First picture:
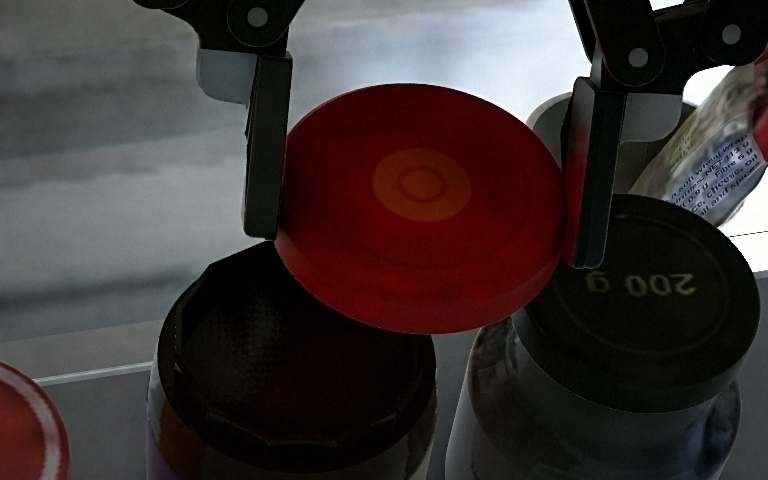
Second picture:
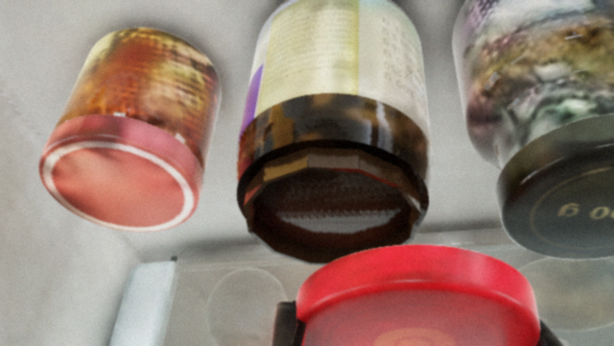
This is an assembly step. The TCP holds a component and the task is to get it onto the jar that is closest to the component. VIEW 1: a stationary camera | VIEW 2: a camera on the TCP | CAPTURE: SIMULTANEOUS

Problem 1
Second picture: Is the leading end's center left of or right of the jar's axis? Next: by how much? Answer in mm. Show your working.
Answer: Leading end at [411, 306], jar at [330, 222]
Gap along the axis ≈ 32.4 mm
Pushed straight on, it lands at [405, 211]
Its miss has a component of 74.7 px right
Scale that way ≈ 3.15 px/mm
Offset = 74.7 / 3.15 = 23.7 mm
Answer: Right, 23.7 mm
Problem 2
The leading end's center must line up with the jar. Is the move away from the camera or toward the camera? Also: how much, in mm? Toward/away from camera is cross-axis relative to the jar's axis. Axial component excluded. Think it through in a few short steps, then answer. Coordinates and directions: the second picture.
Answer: The second picture: leading end at [411, 306], jar at [330, 222]
The first picture: leading end at [416, 218], jar at [299, 336]
Let g be the gap along the axis, d the offset away from the second picture's camera, and s the offset to the right in the second picture
s ≈ 23.7 mm
In the second picture it looks 22.2 mm out along the axis: 0.83 g + 0.56 d - 0.04 s = 22.2
In the first picture it looks 28.1 mm out along the axis: 0.6 g - 0.78 d + 0.16 s = 28.1
Solving: g = 32.2 mm, d = -6.4 mm
Answer: Away, 6.4 mm
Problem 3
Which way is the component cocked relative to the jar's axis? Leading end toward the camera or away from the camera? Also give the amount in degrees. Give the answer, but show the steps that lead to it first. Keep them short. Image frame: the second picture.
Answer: Leading end at [411, 306]
10 mm back along its center line: [413, 341]
If it were straight, that would be at [413, 341]
The difference has a component of 0.2 px toward the camera
At about 1.54 px/mm, that's 0.2 / 1.54 = 0.1 mm
Its rear end leans asin(0.1 / 10) = 1° that way, so its leading end points away from the camera
Answer: Away, 1°
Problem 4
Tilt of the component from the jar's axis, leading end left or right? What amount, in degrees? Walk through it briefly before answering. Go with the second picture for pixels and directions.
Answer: Leading end at [411, 306]
10 mm back along its center line: [413, 341]
If it were straight, that would be at [413, 341]
The difference has a component of 0.1 px left
At about 3.82 px/mm, that's 0.1 / 3.82 = 0.0 mm
Its rear end leans asin(0.0 / 10) = 0° that way
Answer: 0°
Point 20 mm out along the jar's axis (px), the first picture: [305, 281]
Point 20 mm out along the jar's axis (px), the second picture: [328, 277]
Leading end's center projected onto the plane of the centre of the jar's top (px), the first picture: [399, 310]
